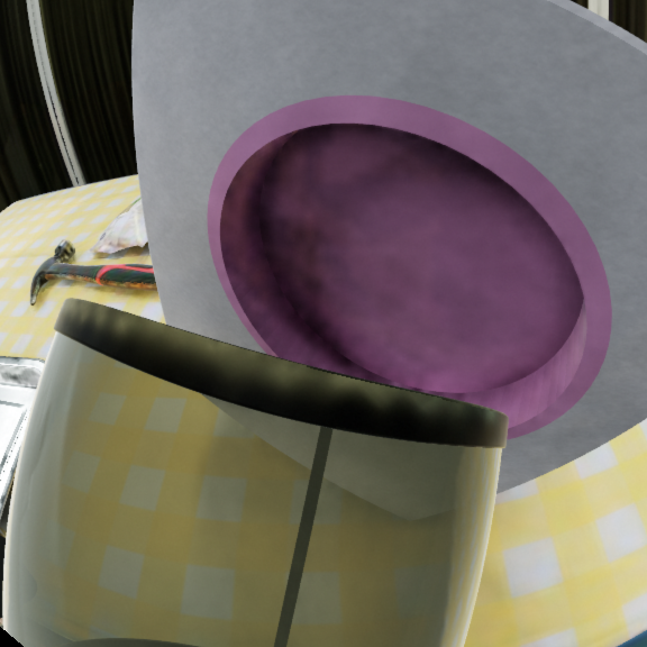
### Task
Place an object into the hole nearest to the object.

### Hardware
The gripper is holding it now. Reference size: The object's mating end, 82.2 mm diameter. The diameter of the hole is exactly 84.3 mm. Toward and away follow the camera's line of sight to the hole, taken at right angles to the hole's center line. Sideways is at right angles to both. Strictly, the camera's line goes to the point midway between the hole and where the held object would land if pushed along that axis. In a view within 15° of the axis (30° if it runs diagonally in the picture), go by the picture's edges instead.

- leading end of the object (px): (279, 389)
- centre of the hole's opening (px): (373, 325)
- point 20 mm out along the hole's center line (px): (325, 398)
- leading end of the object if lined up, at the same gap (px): (321, 404)
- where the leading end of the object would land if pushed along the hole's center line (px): (334, 317)
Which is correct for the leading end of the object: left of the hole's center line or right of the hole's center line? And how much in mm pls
7.8 mm left
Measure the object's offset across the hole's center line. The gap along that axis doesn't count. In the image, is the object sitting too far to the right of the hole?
No
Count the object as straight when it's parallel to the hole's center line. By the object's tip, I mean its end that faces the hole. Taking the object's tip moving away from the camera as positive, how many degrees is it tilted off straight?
-19°
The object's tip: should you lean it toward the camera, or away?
away
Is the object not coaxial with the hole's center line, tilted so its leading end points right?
no
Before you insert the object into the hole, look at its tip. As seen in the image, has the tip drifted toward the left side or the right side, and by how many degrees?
The left side, 22 degrees
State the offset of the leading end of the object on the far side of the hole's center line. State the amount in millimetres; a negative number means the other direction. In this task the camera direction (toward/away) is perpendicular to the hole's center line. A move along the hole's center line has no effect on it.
+5.7
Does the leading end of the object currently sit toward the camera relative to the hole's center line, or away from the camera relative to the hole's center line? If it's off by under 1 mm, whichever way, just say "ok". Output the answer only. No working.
away
